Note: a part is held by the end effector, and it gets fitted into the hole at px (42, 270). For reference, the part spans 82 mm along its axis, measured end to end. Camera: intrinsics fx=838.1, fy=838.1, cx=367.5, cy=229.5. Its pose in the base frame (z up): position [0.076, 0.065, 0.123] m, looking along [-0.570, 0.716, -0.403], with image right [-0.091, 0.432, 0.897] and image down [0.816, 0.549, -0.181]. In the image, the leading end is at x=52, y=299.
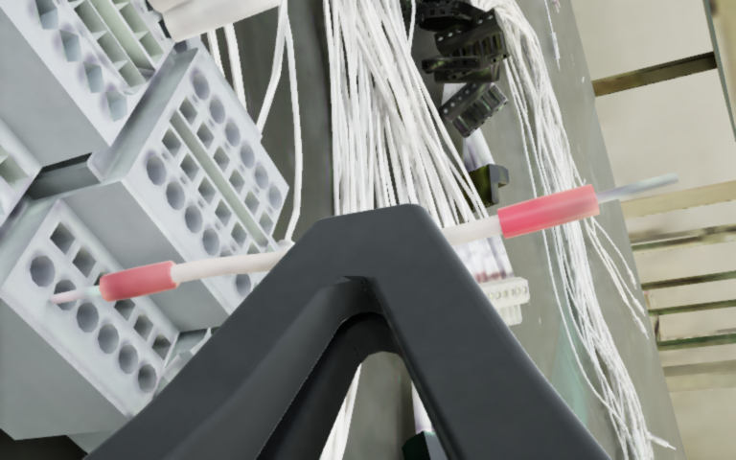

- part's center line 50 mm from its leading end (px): x=406, y=228
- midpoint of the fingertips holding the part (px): x=374, y=228
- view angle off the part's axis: 56.6 degrees
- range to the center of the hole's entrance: 12.4 cm
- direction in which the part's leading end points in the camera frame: [-0.96, 0.19, 0.21]
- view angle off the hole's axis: 45.0 degrees
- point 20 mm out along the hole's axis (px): x=158, y=245
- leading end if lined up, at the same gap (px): x=47, y=269
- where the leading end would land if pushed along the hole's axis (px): x=47, y=300
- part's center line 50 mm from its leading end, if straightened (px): x=383, y=234

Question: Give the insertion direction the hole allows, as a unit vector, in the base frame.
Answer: [0.00, 0.00, -1.00]

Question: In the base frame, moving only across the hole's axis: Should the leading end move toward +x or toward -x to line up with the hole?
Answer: -x

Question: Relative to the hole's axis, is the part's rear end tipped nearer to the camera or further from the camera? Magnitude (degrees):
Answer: further, 11.4 degrees

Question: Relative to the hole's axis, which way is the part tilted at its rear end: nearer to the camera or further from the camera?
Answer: further

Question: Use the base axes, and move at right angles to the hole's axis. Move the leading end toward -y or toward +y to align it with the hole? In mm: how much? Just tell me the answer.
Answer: -y, 2.5 mm

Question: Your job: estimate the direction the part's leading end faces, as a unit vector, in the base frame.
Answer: [0.12, -0.16, -0.98]
